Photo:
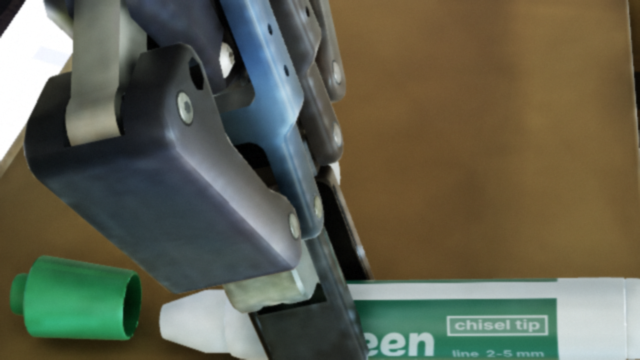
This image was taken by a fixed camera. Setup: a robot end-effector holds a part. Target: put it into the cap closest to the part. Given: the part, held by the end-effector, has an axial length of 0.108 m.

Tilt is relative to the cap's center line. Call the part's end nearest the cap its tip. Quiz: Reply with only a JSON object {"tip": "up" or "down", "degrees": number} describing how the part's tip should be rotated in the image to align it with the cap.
{"tip": "up", "degrees": 6}

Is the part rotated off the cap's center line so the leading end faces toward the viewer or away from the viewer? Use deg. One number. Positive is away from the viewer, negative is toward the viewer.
4

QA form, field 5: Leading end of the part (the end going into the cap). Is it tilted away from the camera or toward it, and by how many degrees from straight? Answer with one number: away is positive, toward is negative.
4°

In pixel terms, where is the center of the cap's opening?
(131, 305)

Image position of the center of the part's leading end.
(164, 321)

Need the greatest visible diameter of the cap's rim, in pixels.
63

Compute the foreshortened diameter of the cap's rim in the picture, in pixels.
17

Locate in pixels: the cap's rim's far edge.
(140, 306)

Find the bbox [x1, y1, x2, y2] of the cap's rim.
[122, 274, 141, 336]

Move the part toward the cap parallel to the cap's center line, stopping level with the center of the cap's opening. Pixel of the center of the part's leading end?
(130, 317)
